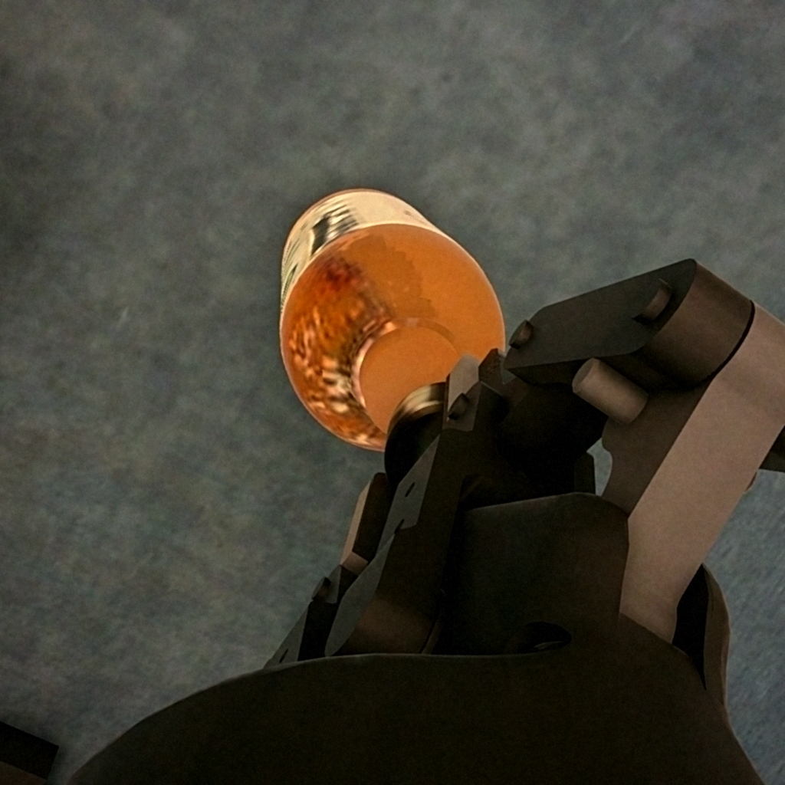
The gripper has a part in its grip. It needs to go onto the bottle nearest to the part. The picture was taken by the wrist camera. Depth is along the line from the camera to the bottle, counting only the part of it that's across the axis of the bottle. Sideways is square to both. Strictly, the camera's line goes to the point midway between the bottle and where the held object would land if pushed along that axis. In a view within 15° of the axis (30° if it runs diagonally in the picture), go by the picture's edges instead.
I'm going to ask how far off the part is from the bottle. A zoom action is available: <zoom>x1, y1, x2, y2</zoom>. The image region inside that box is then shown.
<zoom>310, 320, 620, 630</zoom>
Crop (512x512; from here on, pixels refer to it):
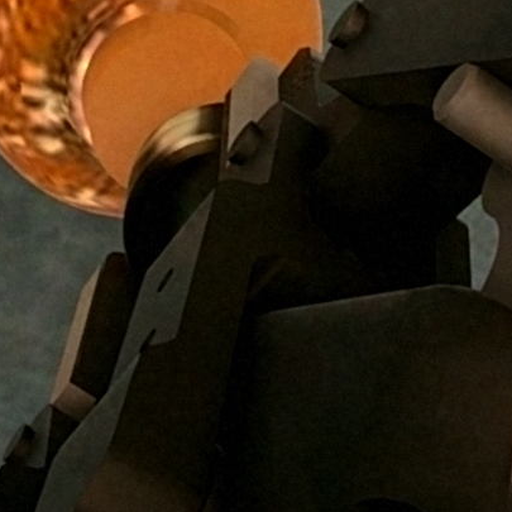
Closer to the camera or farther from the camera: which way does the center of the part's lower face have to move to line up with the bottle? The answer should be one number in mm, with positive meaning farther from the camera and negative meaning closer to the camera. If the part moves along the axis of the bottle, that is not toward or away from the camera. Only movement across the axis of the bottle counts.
-13.5
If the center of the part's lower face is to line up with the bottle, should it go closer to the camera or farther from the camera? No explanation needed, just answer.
closer
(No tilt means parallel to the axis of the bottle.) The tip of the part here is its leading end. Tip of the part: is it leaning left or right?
Right.
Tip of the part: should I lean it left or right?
Left.
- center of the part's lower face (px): [230, 196]
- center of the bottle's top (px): [177, 119]
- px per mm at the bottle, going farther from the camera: 6.5
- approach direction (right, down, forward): [-0.11, -0.31, 0.94]
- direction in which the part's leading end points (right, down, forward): [0.04, -0.34, 0.94]
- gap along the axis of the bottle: 2.4 mm
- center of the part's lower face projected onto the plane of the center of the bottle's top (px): [227, 191]
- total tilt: 9°
